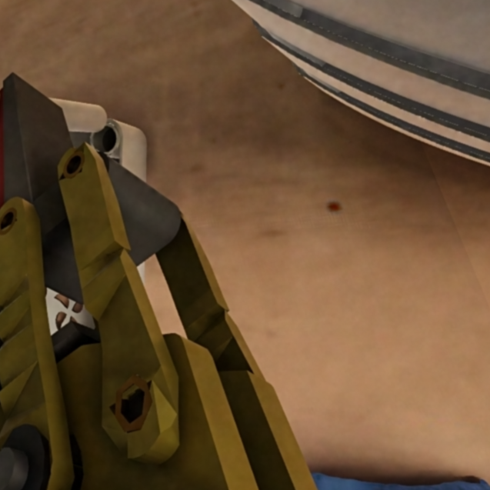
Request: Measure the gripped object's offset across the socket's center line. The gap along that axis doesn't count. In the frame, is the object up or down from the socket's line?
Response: It's up from the line in the frame.
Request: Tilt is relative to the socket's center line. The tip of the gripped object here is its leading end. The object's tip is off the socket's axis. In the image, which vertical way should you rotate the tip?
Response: Down
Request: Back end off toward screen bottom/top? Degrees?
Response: Toward screen bottom, 3.8°
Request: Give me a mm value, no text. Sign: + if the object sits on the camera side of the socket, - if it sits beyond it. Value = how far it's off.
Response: 1.2
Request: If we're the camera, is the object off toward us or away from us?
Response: toward us
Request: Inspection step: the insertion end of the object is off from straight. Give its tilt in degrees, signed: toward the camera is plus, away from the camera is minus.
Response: -4.5°
